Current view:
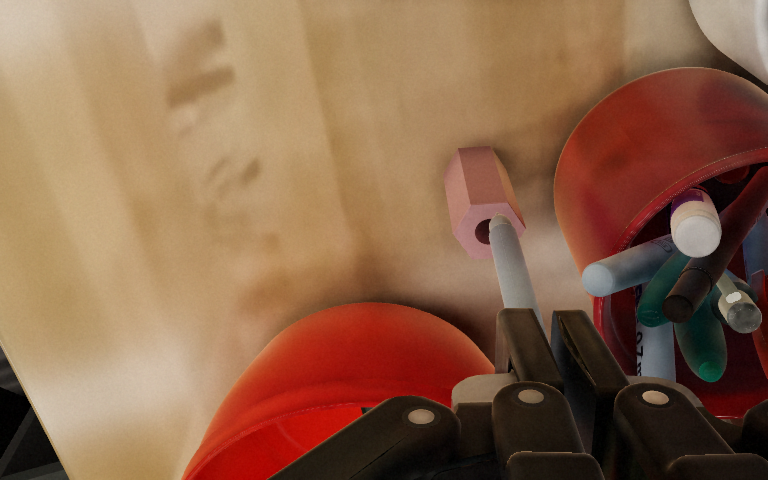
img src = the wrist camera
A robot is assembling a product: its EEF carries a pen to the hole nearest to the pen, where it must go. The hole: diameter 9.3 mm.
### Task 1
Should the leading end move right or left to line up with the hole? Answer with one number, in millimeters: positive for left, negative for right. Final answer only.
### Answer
+3.7
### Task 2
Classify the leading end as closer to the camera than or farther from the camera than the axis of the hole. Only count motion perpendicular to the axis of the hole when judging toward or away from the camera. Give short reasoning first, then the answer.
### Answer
Leading end at [497, 212], hole at [489, 231]
Gap along the axis ≈ 3.7 mm
Pushed straight in, it lands at [495, 207]
Its miss has a component of 22.3 px closer to the camera
Scale that way ≈ 2.81 px/mm
Offset = 22.3 / 2.81 = 7.9 mm
Answer: closer
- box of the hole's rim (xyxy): [474, 218, 504, 244]
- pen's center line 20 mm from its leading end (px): [505, 246]
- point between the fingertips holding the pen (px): [536, 349]
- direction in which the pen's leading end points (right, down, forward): [0.01, -0.50, 0.87]
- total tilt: 1 deg
